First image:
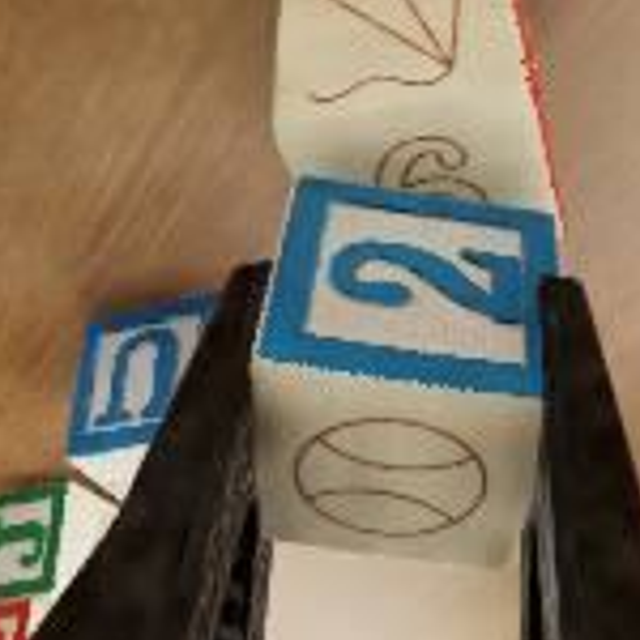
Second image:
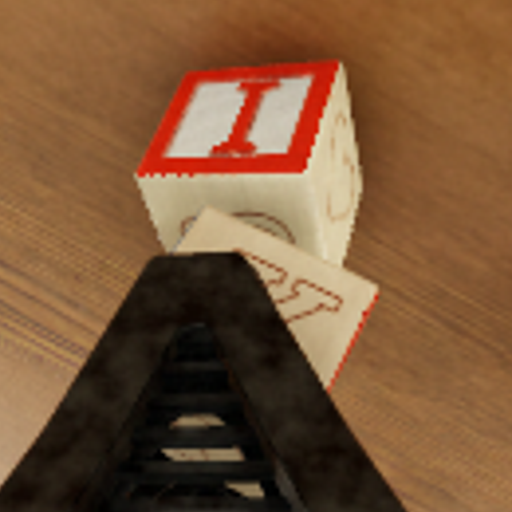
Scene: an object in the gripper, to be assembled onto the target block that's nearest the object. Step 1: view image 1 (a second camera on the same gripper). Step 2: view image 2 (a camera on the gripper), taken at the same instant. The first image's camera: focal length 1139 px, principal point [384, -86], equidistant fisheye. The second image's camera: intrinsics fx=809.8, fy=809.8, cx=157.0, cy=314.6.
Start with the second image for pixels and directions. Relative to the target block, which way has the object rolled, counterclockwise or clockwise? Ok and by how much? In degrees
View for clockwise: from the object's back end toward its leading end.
22 deg clockwise

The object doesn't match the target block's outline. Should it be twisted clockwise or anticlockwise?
anticlockwise

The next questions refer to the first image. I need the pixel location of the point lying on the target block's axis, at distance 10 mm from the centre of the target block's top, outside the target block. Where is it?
[432, 261]

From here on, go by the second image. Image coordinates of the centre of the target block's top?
[235, 240]

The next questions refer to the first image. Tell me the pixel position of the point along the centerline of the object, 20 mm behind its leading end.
[396, 408]

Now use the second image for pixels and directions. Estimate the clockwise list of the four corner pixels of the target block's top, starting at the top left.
[130, 175], [306, 172], [334, 302], [180, 294]

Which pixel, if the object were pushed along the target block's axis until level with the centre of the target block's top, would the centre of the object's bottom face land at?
[287, 260]

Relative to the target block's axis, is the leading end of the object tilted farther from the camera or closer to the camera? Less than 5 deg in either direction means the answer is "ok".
closer

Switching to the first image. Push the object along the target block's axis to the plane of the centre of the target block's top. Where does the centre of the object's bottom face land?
[405, 242]

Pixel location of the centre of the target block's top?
[427, 194]

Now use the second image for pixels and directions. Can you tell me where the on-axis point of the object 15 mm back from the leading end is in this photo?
[237, 359]

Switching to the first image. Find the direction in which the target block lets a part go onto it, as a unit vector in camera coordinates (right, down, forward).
[-0.03, -0.58, 0.81]

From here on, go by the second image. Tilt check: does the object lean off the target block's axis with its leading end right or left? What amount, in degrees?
11 deg right

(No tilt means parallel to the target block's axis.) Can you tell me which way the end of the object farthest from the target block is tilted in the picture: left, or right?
Left

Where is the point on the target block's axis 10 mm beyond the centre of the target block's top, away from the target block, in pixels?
[220, 283]

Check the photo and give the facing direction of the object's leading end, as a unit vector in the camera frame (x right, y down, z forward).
[0.50, -0.76, 0.42]

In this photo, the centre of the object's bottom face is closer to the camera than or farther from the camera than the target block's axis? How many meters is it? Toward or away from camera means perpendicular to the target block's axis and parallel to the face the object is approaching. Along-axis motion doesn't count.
0.0008 m farther

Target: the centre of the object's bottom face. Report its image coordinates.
[278, 290]

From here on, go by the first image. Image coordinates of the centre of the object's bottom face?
[407, 286]

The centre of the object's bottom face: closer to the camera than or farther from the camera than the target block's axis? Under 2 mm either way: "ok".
farther
